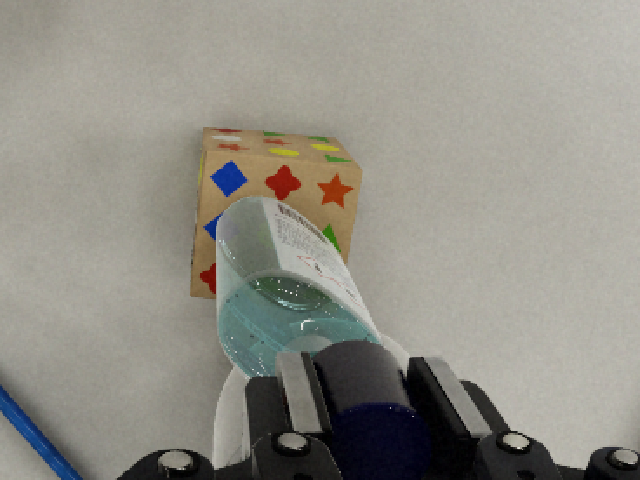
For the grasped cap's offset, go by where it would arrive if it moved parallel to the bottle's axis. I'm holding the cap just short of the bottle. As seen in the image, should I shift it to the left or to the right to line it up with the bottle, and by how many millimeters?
To the left, 7 mm
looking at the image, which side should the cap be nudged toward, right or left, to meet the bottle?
left
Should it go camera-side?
No.
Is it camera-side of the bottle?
Yes.
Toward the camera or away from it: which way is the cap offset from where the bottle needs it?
Toward
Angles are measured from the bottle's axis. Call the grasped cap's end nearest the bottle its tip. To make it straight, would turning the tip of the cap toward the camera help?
No
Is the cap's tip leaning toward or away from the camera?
It's leaning toward the camera.
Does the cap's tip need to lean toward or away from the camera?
It needs to lean away from the camera.
